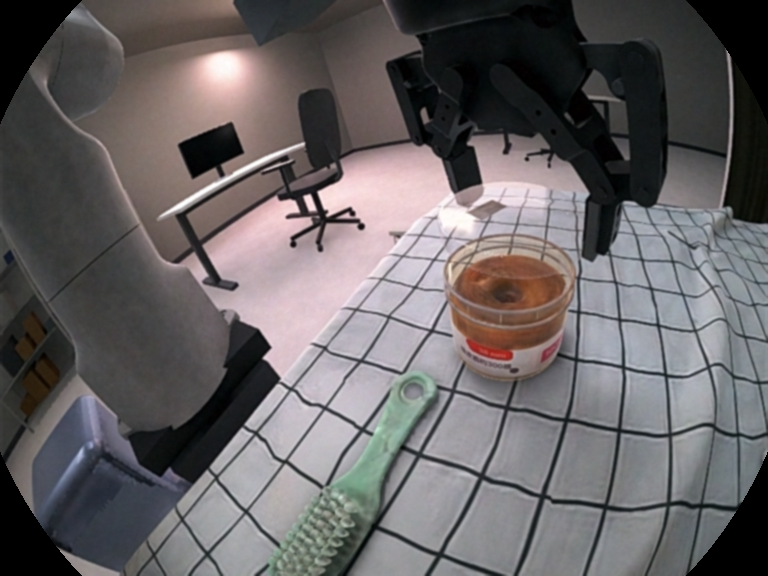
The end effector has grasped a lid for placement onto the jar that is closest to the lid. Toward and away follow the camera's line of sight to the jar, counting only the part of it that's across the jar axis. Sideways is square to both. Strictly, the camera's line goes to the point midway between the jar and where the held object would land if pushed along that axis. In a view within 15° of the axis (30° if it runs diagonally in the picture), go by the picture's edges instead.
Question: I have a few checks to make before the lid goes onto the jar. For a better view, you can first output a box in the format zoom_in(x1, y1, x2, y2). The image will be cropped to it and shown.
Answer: zoom_in(370, 110, 650, 390)
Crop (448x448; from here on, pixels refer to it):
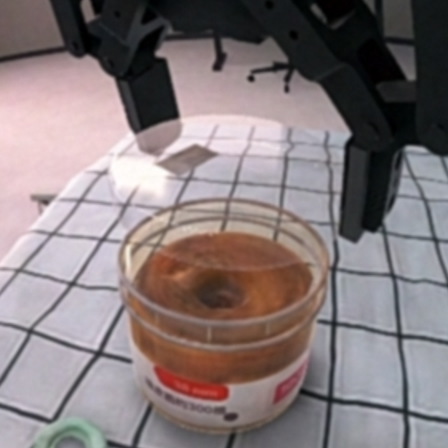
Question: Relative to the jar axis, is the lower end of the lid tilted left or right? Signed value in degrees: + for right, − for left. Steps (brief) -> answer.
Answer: Lower end at (229, 190)
10 mm back along its center line: (229, 166)
If it were straight, that would be at (228, 165)
The difference has a component of 1.4 px right
At about 2.82 px/mm, that's 1.4 / 2.82 = 0.5 mm
Its top leans asin(0.5 / 10) = 3° that way, so its lower end points left
Answer: -3
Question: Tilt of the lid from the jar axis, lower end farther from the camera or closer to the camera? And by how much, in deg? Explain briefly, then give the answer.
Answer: If it were straight, the lid would be seen about 63° from end-on
It's seen about 58° from end-on
Its top leans 63 - 58 = 5° closer to the camera, so its lower end points farther from the camera
Answer: Farther, 5°
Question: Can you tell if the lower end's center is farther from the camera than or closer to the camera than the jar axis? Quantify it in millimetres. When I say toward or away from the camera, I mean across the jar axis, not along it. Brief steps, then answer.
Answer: Lower end at (229, 190), jar at (222, 248)
Gap along the axis ≈ 23.0 mm
Pushed straight on, it lands at (230, 244)
Its miss has a component of 3.5 px farther from the camera
Scale that way ≈ 1.47 px/mm
Offset = 3.5 / 1.47 = 2.4 mm
Answer: Farther, 2.4 mm
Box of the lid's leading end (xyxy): [112, 138, 345, 270]
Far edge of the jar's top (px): (222, 196)
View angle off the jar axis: 56°
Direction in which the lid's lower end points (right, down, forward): [0.23, 0.73, 0.65]
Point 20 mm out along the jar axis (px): (221, 201)
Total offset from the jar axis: 3.7 mm
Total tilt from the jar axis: 5°
